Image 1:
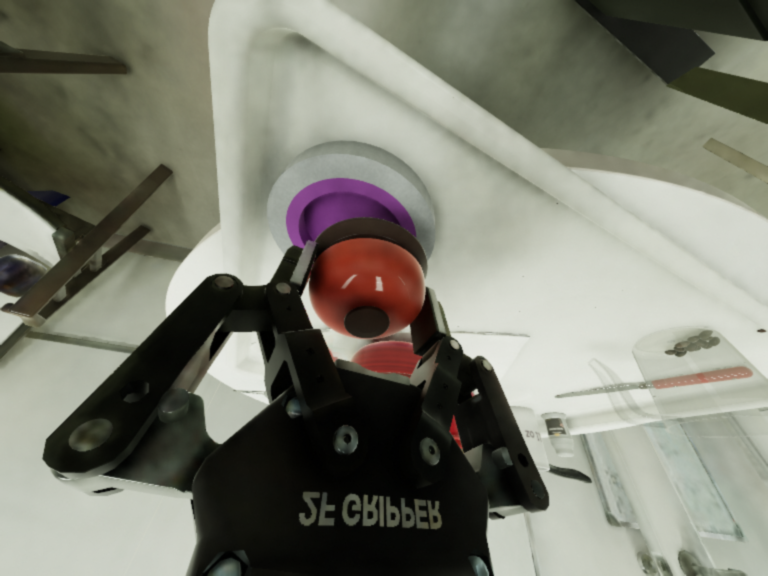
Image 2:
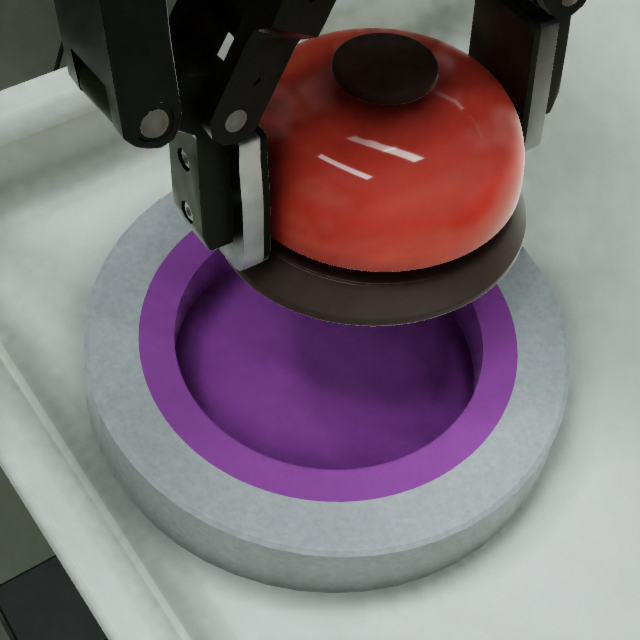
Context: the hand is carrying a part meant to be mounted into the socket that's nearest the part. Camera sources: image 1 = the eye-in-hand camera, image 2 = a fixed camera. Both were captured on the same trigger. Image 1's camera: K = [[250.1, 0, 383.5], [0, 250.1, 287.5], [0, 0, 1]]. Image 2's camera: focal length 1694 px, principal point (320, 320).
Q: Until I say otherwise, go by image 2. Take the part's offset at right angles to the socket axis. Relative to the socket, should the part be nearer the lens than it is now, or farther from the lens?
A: Nearer
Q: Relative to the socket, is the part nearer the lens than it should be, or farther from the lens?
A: Farther
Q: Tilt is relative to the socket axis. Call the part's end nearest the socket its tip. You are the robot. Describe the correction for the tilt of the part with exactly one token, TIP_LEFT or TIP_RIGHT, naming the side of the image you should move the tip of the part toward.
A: TIP_LEFT
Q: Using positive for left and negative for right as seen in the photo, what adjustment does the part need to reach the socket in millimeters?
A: +4 mm
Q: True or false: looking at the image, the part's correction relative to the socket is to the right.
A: False
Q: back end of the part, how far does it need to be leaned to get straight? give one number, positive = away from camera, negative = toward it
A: -7°
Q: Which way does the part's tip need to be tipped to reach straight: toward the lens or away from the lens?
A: Away from the lens, by 7°.
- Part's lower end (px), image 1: (368, 268)
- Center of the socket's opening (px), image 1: (351, 240)
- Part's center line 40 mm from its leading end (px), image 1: (364, 319)
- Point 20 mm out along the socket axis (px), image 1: (346, 260)
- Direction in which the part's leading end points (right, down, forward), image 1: [0.00, -0.70, 0.72]
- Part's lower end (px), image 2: (368, 215)
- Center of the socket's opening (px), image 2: (329, 337)
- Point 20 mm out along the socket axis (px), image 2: (338, 287)
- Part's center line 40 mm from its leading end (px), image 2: (381, 79)
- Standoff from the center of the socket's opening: 28 mm
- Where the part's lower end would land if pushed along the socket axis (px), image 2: (354, 288)
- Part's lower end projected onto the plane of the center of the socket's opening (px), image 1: (373, 238)
